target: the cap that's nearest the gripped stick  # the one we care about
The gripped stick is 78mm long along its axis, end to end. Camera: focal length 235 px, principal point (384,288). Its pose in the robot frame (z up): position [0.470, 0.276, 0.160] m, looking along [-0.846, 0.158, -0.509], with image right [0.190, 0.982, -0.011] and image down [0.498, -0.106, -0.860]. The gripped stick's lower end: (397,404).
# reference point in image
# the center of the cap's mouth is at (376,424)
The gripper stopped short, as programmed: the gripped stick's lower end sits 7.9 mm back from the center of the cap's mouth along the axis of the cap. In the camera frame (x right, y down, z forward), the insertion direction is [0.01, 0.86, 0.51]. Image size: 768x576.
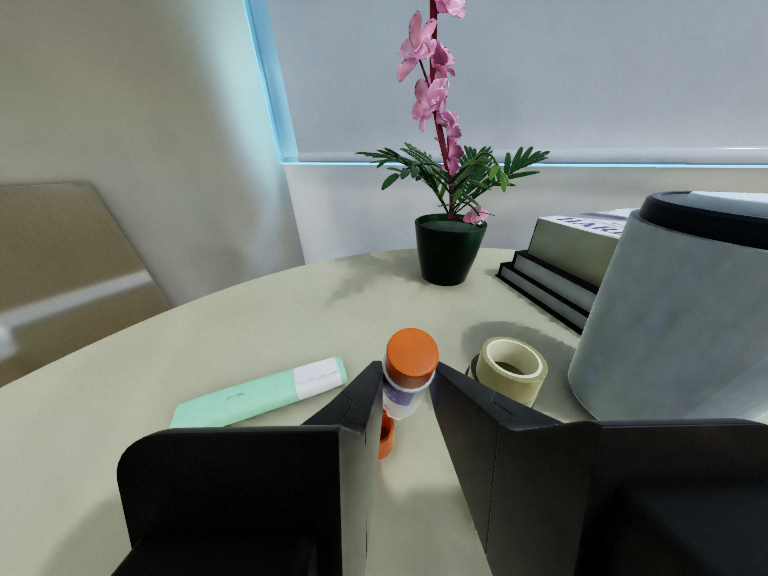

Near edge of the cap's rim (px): (375,441)
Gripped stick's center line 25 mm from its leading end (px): (400,393)
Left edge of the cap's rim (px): (360,424)
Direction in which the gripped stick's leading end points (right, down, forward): [-0.03, 0.63, 0.78]
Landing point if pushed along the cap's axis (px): (397,412)
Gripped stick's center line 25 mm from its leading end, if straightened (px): (398,376)
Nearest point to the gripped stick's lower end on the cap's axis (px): (375,416)

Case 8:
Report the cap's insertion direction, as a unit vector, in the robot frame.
[0.00, 0.00, -1.00]

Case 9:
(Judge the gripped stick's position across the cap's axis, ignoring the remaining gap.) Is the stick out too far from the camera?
Yes

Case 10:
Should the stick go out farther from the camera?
No

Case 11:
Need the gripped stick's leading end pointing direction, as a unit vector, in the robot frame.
[-0.35, 0.03, -0.94]

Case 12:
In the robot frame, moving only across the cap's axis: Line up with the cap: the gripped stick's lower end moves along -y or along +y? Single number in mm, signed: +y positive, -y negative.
-14

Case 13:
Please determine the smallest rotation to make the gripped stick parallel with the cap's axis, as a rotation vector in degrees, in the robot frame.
[-2, -21, 0]

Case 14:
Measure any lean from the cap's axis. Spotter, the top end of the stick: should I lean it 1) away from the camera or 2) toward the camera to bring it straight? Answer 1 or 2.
1

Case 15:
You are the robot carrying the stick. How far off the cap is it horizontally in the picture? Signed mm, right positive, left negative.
+13 mm

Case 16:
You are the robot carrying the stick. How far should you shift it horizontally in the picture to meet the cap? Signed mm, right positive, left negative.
-13 mm

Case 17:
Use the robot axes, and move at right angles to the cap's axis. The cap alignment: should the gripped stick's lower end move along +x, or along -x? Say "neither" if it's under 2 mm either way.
+x

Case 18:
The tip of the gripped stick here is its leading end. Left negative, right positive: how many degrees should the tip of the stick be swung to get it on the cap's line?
2°
